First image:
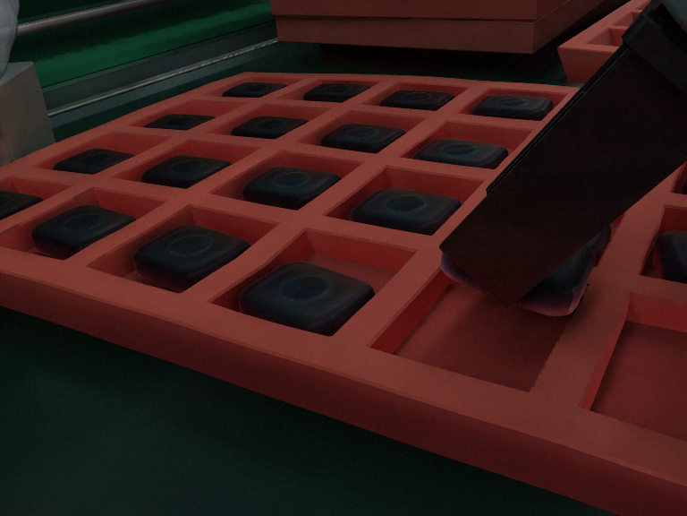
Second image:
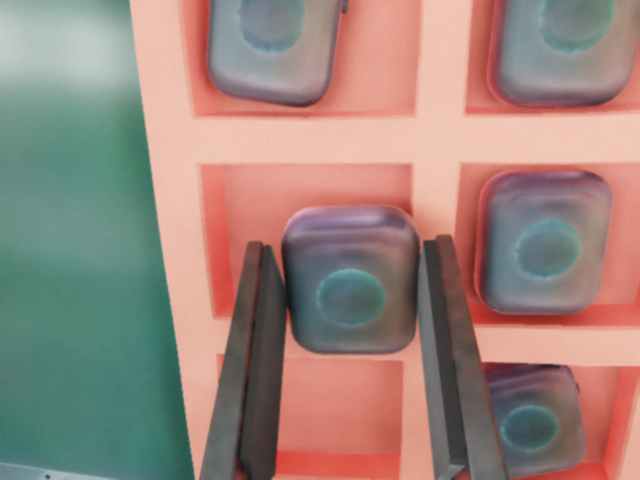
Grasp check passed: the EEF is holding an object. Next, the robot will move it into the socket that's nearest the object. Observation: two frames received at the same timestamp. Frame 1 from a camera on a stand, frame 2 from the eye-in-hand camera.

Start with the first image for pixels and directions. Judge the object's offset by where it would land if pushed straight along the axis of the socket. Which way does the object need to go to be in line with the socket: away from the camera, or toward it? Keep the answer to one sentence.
It needs to go toward the camera.
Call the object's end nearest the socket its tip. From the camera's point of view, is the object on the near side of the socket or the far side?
The far side.
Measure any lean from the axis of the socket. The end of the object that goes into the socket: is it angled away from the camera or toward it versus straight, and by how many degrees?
Away from the camera, 4°
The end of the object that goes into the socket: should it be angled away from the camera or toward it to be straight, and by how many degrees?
Toward the camera, 4°
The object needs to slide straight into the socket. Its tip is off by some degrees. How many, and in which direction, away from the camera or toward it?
4 degrees, away from the camera.
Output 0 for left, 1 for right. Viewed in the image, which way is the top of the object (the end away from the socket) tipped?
1
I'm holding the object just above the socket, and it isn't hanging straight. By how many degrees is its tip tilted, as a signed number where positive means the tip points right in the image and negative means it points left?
-11°
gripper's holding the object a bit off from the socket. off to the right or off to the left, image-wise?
to the right
